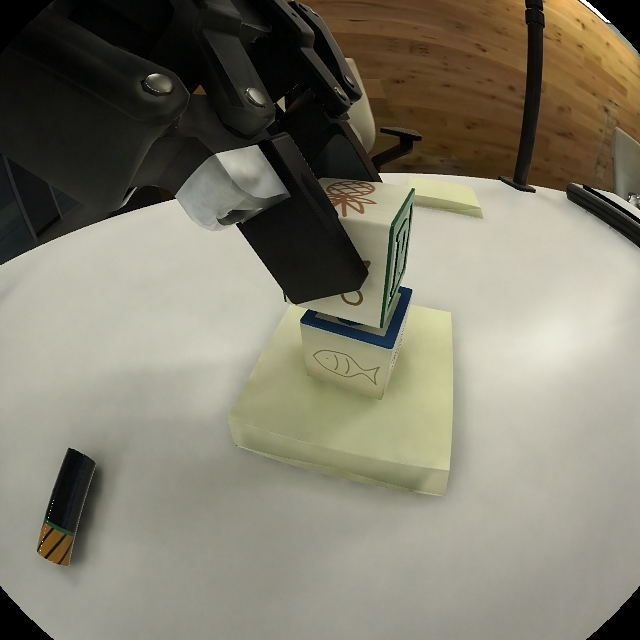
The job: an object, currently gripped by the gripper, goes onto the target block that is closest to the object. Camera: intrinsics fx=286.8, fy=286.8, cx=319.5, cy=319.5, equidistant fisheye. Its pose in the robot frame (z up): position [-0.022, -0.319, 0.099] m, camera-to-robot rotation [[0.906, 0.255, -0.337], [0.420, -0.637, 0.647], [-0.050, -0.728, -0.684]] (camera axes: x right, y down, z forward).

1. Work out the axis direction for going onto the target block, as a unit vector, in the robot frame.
[0.00, 0.00, -1.00]

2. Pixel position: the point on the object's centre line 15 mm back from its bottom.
(349,243)

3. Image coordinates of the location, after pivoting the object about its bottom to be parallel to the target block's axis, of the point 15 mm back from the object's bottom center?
(350,243)

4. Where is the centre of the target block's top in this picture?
(360,303)

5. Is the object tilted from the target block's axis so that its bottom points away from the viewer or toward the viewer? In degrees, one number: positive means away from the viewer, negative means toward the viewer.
0.6

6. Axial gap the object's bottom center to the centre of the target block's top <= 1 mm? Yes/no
no

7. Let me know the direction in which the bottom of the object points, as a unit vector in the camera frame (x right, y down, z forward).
[0.06, 0.72, 0.69]

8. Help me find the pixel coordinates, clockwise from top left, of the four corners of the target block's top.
(335,270), (413,288), (393,348), (298,321)

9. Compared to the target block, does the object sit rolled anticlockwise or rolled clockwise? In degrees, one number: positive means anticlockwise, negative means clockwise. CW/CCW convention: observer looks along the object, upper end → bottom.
-0.1

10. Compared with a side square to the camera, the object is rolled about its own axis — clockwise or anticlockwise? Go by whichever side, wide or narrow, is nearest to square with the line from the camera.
clockwise

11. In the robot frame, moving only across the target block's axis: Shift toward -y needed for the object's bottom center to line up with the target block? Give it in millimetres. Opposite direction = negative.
-0.6

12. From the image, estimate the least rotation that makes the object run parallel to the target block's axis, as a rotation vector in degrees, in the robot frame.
[-1, 0, 0]

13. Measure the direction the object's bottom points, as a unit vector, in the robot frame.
[0.00, 0.01, -1.00]

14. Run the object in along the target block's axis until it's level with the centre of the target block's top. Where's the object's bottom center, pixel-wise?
(349,302)

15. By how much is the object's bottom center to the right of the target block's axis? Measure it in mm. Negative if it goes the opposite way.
-3.7

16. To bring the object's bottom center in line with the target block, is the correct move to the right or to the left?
right

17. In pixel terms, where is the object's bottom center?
(349,286)
